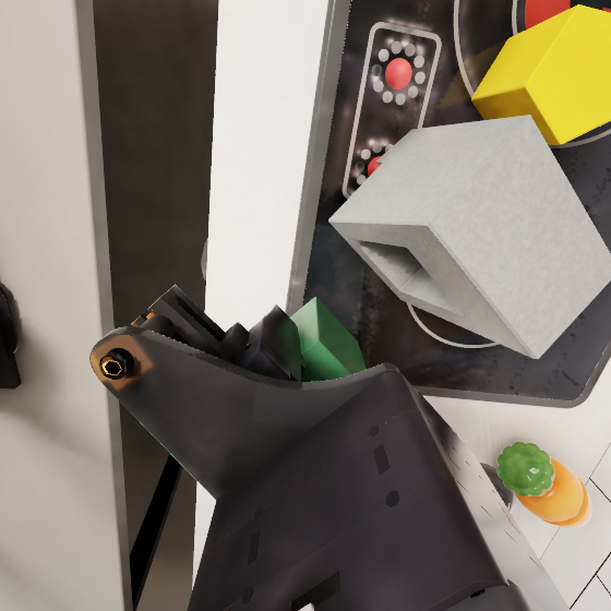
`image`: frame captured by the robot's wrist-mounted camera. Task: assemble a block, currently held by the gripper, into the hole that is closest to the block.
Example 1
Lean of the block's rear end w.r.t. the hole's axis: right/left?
left
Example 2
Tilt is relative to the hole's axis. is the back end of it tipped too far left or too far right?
left
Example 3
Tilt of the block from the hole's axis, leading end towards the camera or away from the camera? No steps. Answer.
towards
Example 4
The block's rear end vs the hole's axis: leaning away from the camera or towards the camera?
away
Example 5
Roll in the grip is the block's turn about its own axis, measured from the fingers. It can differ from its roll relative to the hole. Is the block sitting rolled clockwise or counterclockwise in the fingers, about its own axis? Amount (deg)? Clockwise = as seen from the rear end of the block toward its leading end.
0 deg
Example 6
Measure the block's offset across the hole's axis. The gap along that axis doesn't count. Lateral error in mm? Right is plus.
0.8 mm
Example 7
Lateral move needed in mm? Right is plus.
-0.8 mm
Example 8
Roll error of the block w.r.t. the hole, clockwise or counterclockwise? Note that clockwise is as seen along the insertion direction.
counterclockwise
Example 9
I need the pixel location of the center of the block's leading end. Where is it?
(342, 341)
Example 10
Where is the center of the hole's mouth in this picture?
(402, 273)
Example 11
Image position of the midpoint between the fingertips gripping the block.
(298, 362)
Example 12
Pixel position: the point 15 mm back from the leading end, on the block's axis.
(308, 367)
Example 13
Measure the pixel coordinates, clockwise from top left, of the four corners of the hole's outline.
(352, 238), (406, 247), (466, 317), (399, 291)
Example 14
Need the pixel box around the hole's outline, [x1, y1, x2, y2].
[352, 238, 466, 317]
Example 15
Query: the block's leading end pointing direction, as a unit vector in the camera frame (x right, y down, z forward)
[0.76, -0.62, -0.20]
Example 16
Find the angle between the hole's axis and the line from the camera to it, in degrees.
77 deg
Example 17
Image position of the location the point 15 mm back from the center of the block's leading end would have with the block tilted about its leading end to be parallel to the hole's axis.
(311, 374)
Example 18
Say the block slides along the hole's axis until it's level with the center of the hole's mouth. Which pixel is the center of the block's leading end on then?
(405, 273)
